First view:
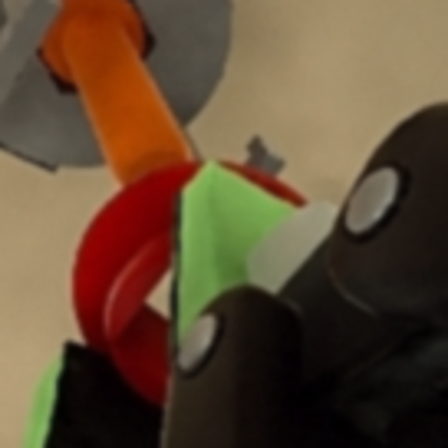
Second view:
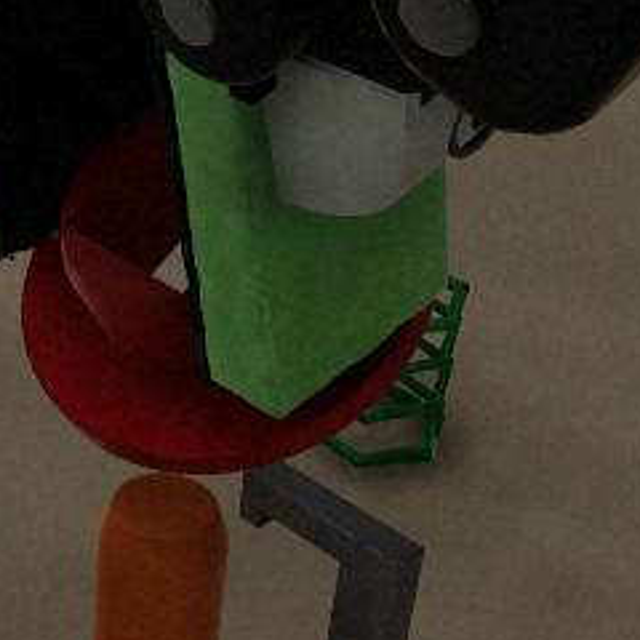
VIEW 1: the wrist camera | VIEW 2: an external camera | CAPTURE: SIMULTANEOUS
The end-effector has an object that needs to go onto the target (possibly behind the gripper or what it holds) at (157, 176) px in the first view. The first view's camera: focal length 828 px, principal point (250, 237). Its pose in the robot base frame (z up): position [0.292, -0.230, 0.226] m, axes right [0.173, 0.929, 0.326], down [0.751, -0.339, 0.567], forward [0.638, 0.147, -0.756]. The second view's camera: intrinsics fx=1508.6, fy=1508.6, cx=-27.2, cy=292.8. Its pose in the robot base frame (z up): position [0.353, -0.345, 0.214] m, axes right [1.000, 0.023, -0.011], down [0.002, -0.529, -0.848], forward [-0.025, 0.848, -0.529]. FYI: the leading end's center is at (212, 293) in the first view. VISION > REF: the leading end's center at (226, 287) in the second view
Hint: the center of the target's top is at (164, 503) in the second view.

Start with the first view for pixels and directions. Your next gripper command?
Swing the object's tail end 19 deg right and 28 deg farther from the camera, pivoting on its leading end. Move the object 0.46 cm closer to the camera. Then guide it straight on.
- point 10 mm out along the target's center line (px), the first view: (173, 209)
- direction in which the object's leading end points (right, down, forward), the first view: [0.15, -0.30, 0.94]
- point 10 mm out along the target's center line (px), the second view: (169, 428)
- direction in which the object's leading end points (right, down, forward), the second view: [0.42, 0.51, 0.75]
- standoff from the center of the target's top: 2.66 cm
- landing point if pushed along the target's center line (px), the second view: (207, 501)
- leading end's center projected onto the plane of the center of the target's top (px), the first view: (167, 197)
